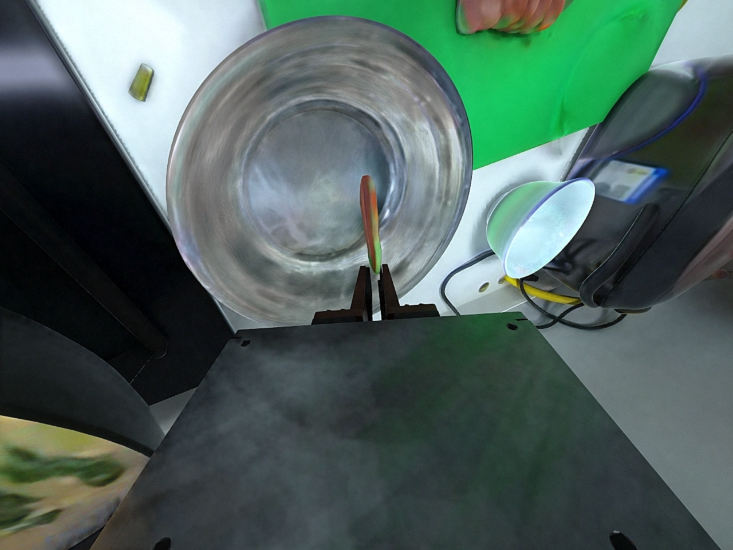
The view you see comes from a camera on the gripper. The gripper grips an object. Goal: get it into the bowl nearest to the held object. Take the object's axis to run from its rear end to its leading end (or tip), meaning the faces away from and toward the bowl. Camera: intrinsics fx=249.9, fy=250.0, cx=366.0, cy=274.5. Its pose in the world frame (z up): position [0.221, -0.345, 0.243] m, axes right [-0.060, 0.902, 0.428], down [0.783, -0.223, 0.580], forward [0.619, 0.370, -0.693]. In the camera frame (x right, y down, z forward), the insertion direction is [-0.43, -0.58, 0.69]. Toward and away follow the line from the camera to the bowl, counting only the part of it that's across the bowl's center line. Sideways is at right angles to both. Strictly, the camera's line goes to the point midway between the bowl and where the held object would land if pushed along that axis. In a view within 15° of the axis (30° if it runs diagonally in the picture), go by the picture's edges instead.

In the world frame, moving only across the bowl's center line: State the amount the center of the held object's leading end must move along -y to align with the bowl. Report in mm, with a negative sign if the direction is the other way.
+9

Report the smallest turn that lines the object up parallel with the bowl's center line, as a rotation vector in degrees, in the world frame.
[-9, -4, 0]

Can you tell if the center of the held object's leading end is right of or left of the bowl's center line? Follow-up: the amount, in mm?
Right, 9 mm

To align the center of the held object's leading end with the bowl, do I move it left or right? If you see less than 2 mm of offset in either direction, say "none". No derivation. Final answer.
Left

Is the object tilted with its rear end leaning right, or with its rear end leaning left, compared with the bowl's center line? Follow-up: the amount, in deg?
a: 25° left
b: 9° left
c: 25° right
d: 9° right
b

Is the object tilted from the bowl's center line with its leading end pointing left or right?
Right
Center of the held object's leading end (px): [365, 222]
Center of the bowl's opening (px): [351, 226]
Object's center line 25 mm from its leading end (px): [376, 242]
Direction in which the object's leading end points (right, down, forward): [-0.28, -0.66, 0.70]
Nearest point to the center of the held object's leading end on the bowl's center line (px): [354, 229]
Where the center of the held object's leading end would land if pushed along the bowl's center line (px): [362, 219]
